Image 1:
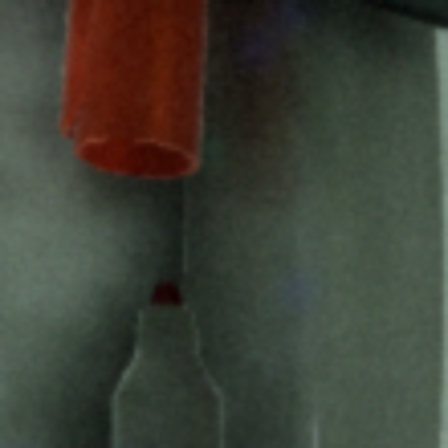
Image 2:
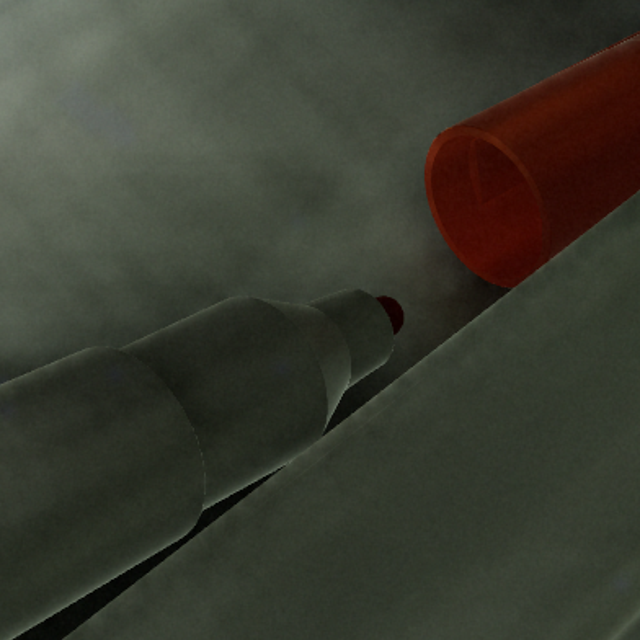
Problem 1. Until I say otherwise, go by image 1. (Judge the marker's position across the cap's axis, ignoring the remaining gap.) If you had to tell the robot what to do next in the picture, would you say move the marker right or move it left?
I'd say move it left.

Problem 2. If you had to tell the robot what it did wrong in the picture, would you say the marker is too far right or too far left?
I'd say it's too far right.

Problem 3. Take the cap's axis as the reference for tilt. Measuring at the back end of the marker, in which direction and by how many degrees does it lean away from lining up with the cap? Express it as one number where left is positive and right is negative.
-5.6°

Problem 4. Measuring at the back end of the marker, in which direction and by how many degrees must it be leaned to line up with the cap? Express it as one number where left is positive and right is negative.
+5.6°

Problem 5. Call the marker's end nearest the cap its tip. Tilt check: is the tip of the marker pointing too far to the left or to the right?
left

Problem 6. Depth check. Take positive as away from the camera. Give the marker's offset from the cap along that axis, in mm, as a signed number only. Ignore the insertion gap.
+1.6

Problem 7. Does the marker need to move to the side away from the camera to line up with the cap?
No

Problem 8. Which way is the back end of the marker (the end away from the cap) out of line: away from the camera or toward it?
Toward it
